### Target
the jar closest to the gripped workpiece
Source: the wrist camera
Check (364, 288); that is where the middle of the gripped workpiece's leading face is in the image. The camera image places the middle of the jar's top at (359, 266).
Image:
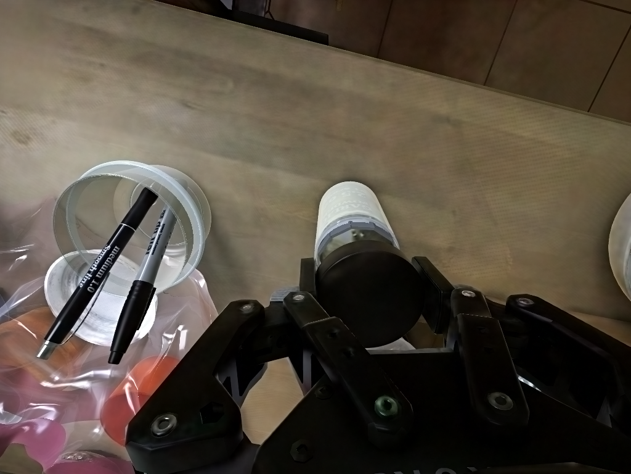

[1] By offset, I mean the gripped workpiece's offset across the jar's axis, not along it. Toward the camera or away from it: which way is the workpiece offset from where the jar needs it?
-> Away
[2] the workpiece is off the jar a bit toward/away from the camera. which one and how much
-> away, 4 mm
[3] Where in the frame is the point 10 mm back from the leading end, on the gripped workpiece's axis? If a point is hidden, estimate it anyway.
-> (368, 298)
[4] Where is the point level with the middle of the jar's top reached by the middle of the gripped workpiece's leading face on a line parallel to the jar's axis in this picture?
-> (361, 273)
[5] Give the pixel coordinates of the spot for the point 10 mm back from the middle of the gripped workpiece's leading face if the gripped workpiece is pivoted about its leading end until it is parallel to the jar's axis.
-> (367, 298)
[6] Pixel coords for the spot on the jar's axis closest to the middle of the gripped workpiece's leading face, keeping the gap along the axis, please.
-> (362, 280)
